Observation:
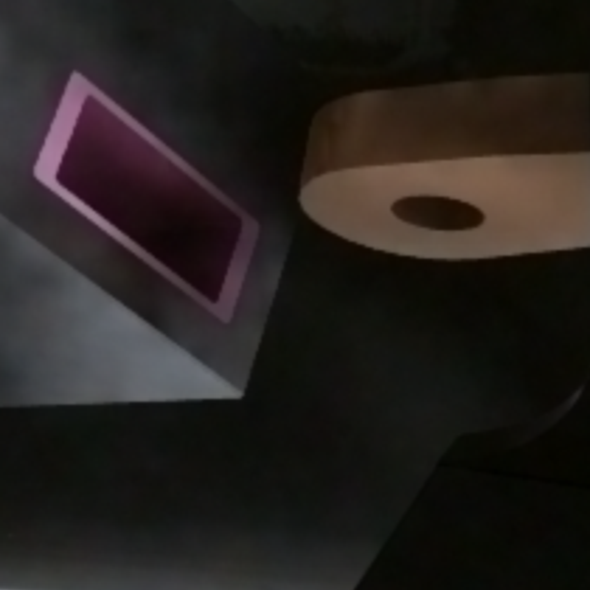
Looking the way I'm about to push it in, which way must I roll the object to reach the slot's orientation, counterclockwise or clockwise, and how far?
Clockwise, 8°.

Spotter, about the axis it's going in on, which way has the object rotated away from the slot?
Counterclockwise

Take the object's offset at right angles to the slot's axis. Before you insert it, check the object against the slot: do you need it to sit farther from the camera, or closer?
Closer

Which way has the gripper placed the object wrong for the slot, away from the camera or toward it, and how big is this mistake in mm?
Away from the camera, 13.8 mm.

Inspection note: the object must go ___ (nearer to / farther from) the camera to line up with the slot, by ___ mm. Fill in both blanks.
Nearer to, 13.8 mm

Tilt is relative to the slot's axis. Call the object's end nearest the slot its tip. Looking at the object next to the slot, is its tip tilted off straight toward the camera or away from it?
Its tip is tilted off toward the camera.
